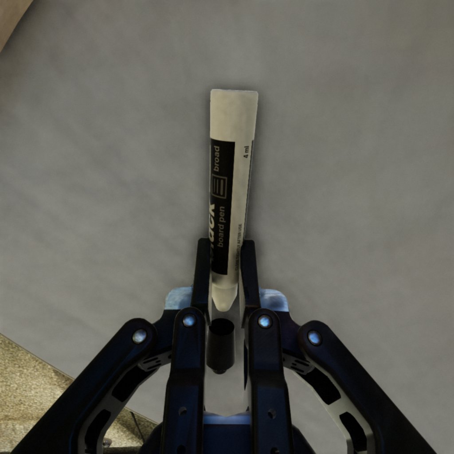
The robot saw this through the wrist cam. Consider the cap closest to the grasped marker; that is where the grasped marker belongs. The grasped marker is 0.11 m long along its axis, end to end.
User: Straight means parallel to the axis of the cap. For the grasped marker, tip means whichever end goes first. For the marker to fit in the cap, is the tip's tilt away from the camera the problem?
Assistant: Yes
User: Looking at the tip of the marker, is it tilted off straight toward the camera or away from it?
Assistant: Away
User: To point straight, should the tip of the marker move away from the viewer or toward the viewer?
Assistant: toward
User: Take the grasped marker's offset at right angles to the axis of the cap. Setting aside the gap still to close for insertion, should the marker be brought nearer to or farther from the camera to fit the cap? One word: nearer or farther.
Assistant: nearer
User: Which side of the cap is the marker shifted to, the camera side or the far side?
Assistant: The far side, 4.2 mm.
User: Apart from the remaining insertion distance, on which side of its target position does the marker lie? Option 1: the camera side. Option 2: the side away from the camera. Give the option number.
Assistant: 2
